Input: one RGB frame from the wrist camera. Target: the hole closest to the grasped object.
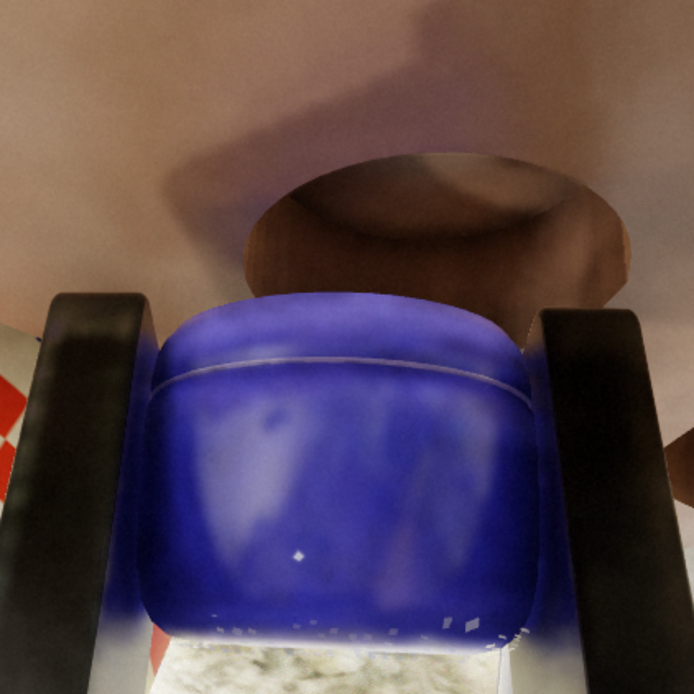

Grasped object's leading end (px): (339, 351)
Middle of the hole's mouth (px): (432, 275)
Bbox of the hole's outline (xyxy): [242, 152, 631, 360]
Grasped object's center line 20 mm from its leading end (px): (332, 604)
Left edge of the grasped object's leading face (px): (162, 349)
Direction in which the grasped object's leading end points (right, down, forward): [0.04, -0.97, 0.25]
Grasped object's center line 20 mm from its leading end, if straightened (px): (328, 597)
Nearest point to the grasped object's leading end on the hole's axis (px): (432, 364)
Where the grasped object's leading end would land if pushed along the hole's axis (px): (343, 262)
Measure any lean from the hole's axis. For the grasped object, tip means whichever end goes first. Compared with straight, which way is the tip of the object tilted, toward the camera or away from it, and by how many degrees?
Toward the camera, 10°
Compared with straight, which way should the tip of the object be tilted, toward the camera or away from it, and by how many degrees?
Away from the camera, 10°
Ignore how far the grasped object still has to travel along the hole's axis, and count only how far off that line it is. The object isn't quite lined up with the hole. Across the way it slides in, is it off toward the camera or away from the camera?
toward
